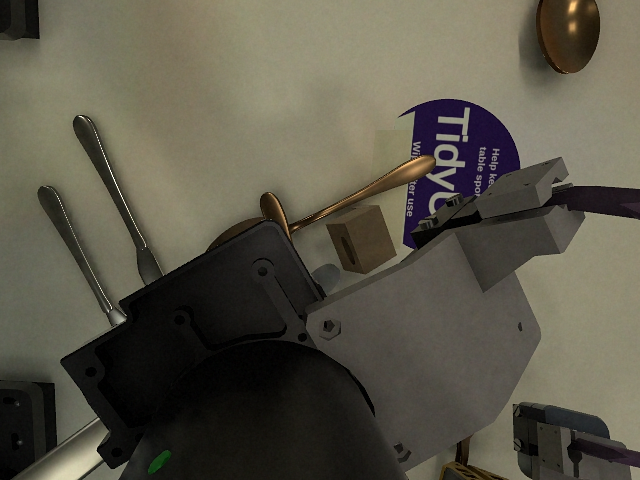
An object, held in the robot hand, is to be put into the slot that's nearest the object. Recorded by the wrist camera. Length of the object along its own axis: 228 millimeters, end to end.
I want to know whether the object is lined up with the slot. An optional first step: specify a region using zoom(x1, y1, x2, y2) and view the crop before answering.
zoom(290, 210, 390, 310)
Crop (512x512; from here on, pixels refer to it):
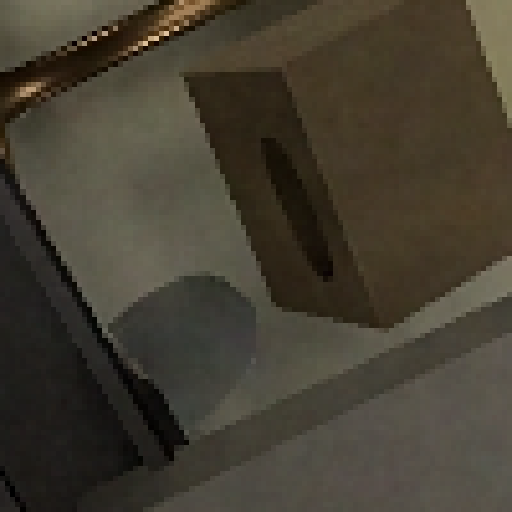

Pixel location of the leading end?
(245, 304)

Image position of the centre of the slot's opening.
(297, 209)

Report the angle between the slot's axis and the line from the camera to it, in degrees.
63°

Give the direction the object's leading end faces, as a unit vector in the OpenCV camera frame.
[0.75, -0.49, 0.45]

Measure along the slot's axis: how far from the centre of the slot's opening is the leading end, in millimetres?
9 mm

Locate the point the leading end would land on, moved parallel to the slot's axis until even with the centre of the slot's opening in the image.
(305, 269)

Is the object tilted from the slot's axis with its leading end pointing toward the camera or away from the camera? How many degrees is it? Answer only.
Away, 3°

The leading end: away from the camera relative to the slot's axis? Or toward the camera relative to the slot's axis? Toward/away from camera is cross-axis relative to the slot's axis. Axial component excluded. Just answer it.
Away

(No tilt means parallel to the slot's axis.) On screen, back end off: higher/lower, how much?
Lower, 6°

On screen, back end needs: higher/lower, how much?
Higher, 6°
